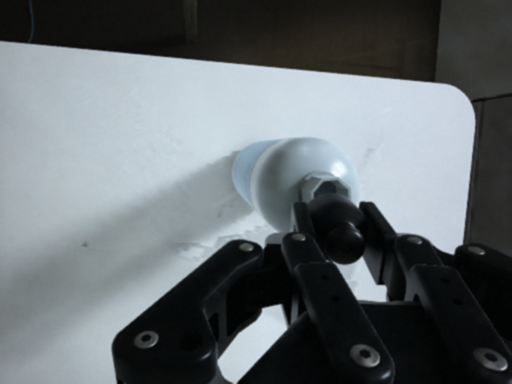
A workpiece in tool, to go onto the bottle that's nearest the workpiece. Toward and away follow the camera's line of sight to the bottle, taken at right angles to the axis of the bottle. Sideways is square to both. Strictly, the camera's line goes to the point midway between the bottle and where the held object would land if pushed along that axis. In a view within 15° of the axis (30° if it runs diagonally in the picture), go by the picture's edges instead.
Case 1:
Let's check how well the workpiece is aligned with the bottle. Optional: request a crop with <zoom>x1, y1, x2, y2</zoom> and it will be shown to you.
<zoom>300, 150, 430, 280</zoom>
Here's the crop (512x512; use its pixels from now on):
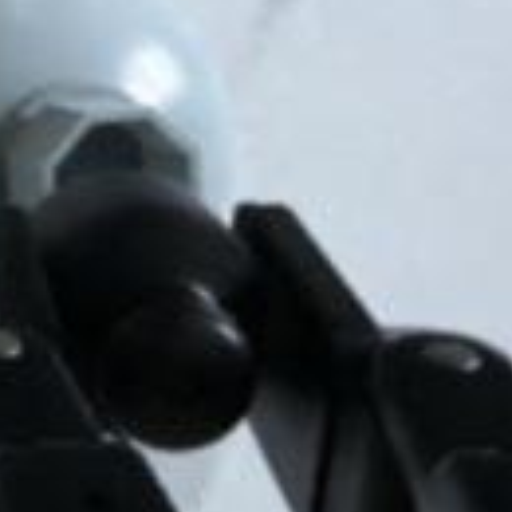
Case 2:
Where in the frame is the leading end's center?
[116, 274]
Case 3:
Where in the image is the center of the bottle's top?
[123, 191]
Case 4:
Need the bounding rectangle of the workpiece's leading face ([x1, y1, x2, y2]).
[4, 166, 228, 378]
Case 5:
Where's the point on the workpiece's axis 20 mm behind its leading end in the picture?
[149, 330]
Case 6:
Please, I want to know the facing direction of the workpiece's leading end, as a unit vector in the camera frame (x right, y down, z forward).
[0.02, -0.23, 0.97]
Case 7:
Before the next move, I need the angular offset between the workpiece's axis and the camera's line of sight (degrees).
21
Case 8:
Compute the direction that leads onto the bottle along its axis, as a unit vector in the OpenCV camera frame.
[-0.16, -0.12, 0.98]
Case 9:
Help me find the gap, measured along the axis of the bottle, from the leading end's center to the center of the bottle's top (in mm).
7.0
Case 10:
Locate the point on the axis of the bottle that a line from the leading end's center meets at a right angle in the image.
[144, 199]
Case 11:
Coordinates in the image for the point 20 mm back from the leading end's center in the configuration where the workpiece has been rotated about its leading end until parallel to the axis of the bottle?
[182, 310]
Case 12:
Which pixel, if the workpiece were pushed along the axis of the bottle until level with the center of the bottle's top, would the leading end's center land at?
[96, 263]
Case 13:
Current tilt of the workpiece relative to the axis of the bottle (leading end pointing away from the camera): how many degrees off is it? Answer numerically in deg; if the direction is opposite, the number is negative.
7
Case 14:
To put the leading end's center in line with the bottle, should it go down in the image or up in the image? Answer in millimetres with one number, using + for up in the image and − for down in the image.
9.9
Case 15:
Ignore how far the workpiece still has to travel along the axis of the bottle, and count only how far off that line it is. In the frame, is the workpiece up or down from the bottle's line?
It's down from the line in the frame.
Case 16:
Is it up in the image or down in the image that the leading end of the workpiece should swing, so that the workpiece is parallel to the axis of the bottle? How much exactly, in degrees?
10° down
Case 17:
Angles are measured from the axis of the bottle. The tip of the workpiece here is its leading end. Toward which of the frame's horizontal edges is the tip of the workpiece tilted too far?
Toward the top edge
